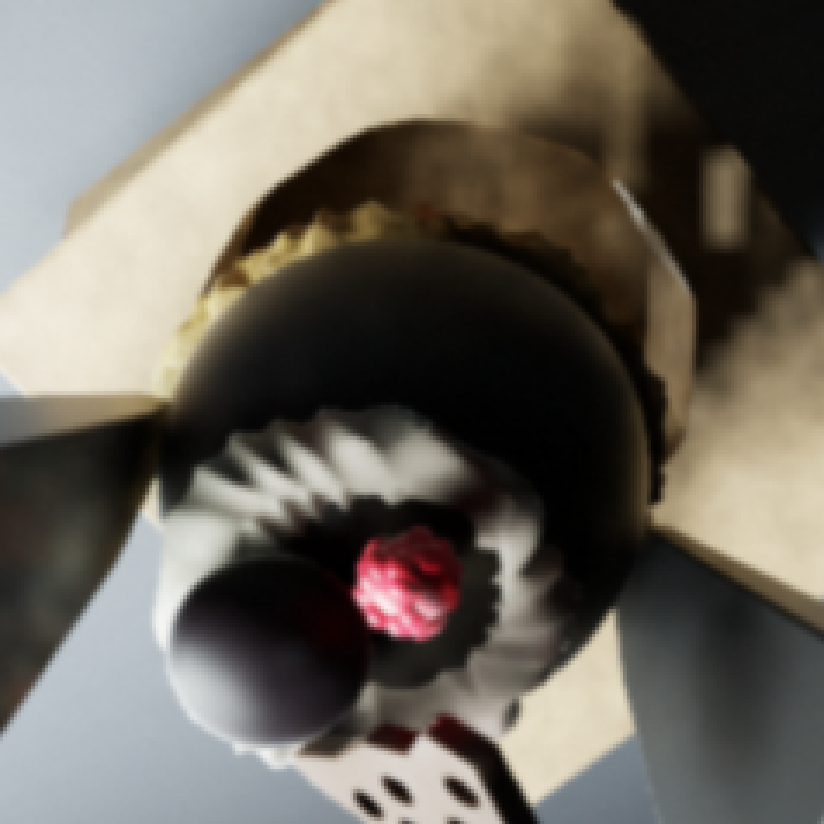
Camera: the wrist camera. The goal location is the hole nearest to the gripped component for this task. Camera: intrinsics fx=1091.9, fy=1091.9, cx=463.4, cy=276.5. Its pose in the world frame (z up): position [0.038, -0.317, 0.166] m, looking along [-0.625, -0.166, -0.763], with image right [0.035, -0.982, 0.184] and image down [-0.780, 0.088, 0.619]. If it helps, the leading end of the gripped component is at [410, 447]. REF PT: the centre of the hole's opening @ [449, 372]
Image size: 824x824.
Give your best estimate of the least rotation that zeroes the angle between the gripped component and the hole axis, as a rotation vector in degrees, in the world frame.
[1, 2, -1]
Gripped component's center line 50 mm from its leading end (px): [384, 707]
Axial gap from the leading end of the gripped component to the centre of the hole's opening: 6 mm

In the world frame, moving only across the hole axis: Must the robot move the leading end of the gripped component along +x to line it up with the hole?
Yes

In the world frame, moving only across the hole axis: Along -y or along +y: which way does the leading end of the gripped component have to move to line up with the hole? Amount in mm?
-y, 5 mm

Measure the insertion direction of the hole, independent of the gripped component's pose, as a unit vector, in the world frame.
[-0.41, -0.16, -0.90]
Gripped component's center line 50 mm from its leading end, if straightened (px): [396, 688]
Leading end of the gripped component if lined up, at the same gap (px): [449, 388]

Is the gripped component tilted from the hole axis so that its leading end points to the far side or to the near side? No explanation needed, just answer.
Near side

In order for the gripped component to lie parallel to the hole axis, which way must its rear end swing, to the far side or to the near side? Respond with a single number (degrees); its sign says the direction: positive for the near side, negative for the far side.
2
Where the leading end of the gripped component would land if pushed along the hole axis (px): [412, 429]

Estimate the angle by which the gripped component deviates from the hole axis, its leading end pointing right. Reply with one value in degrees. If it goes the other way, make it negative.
1
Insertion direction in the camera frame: [-0.02, -0.25, 0.97]
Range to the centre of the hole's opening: 14.4 cm

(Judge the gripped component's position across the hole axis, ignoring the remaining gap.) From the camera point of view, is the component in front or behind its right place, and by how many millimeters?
Behind, 8 mm

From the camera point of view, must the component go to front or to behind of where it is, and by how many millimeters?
To front, 8 mm
